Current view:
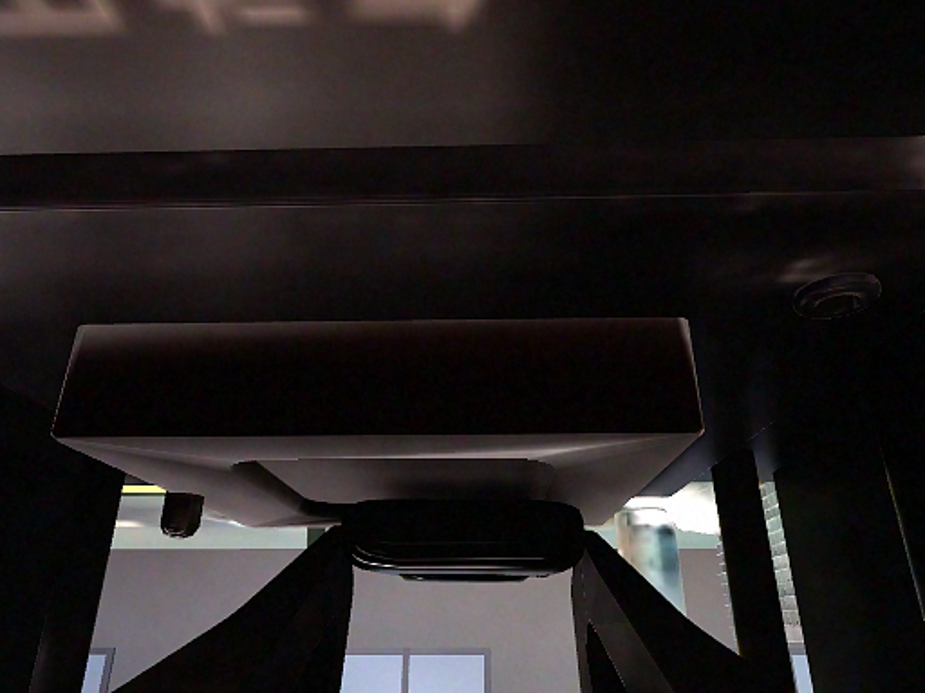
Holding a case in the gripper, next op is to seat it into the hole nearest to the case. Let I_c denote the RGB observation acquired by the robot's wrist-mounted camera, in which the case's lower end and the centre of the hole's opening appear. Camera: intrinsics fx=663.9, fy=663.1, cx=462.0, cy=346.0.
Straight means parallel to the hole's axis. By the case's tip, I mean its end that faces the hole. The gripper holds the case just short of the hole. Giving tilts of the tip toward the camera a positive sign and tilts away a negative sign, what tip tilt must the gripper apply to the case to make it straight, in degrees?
-3.1°

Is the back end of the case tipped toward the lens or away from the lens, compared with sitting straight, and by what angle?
Away from the lens, 3.1°

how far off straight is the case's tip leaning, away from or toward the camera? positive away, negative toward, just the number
-3.1°

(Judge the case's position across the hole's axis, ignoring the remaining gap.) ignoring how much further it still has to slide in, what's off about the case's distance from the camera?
it's too far

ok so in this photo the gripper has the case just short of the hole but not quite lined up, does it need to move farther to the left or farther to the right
farther to the left
